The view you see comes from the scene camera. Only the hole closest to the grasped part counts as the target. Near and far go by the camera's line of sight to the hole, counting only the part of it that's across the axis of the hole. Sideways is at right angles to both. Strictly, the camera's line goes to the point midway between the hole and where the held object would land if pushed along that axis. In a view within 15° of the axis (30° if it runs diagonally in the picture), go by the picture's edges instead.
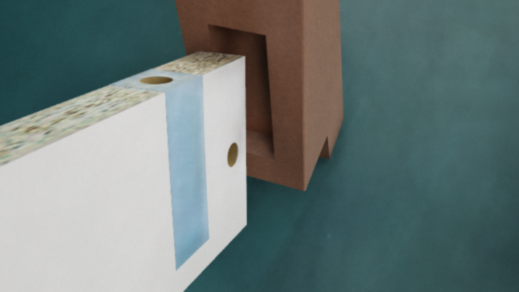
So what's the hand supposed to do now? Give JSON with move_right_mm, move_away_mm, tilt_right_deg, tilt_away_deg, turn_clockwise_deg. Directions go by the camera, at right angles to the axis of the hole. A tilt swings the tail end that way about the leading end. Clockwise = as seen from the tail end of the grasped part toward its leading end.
{"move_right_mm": -0.5, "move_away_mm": -0.8, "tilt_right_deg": 15, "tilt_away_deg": 25, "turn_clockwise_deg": 8}
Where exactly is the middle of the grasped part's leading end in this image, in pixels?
(223, 140)
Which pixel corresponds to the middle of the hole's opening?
(244, 98)
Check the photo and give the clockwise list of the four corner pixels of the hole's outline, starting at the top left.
(207, 23), (265, 35), (274, 159), (228, 147)
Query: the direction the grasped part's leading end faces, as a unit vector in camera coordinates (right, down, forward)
[0.40, -0.31, 0.86]
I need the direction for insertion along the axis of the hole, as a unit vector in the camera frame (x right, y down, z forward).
[0.35, -0.72, 0.59]
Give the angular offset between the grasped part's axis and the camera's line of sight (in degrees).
34 deg
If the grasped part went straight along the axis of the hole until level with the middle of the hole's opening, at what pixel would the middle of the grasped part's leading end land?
(245, 100)
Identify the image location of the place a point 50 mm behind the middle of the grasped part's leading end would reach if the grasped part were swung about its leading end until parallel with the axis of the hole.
(145, 284)
